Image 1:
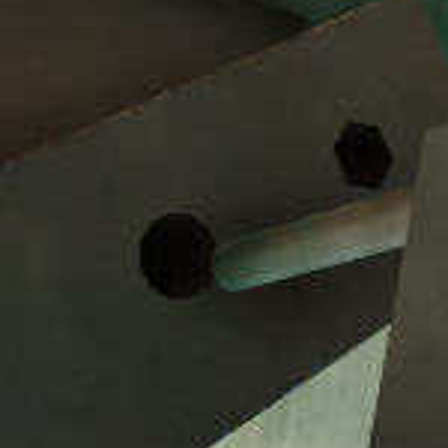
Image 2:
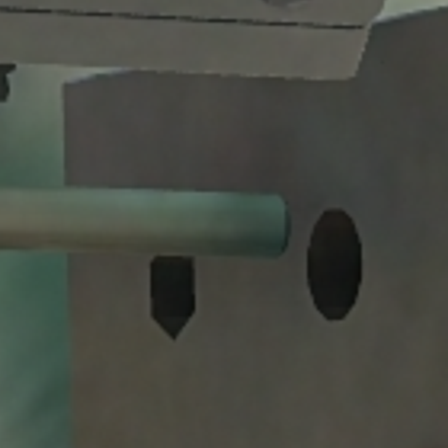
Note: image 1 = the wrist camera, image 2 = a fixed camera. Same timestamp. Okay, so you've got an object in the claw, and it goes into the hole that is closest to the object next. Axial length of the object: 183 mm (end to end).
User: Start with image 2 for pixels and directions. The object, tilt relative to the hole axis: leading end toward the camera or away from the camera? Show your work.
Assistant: If it were straight, the object would be seen about 61° from end-on
It's seen about 74° from end-on
Its tail end leans 74 - 61 = 13° away from the camera, so its leading end points toward the camera
Final answer: Toward

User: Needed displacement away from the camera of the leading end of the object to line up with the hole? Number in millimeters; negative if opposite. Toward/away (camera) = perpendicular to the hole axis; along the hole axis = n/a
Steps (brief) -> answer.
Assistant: Image 2: leading end at (283, 227), hole at (334, 264)
Image 1: leading end at (226, 267), hole at (179, 255)
Let g be the gap along the axis, d the offset away from image 2's camera, and s the offset downward in image 2
s ≈ -3.6 mm
In image 2 it looks 4.9 mm out along the axis: 0.87 g + 0.49 d = 4.9
In image 1 it looks 5.2 mm out along the axis: 0.49 g + 0.87 d - 0.1 s = 5.2
Solving: g = 3.7 mm, d = 3.5 mm
Final answer: -3.5

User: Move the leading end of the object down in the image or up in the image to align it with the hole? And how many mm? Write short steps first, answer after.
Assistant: Leading end at (283, 227), hole at (334, 264)
Gap along the axis ≈ 3.7 mm
Pushed straight in, it lands at (317, 227)
Its miss has a component of 36.6 px up in the image
Scale that way ≈ 10.28 px/mm
Offset = 36.6 / 10.28 = 3.6 mm
Final answer: 3.6 mm down

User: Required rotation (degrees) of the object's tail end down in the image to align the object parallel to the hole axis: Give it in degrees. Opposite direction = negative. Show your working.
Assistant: Leading end at (283, 227)
20 mm back along its center line: (83, 220)
If it were straight, that would be at (100, 224)
The difference has a component of 4.6 px up in the image
At about 10.42 px/mm, that's 4.6 / 10.42 = 0.4 mm
Its tail end leans asin(0.4 / 20) = 1° that way, so its leading end points down in the image
Final answer: 1
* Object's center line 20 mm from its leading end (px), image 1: (342, 234)
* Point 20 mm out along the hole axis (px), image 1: (262, 231)
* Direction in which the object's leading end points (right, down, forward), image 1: [-0.79, 0.25, 0.56]
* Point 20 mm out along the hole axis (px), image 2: (151, 262)
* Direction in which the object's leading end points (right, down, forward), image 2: [0.94, 0.02, 0.33]
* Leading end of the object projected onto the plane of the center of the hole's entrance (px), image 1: (212, 271)

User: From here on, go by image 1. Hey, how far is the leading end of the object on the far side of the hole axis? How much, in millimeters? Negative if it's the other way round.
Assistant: 4.0

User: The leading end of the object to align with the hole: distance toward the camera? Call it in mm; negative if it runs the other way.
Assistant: 4.0
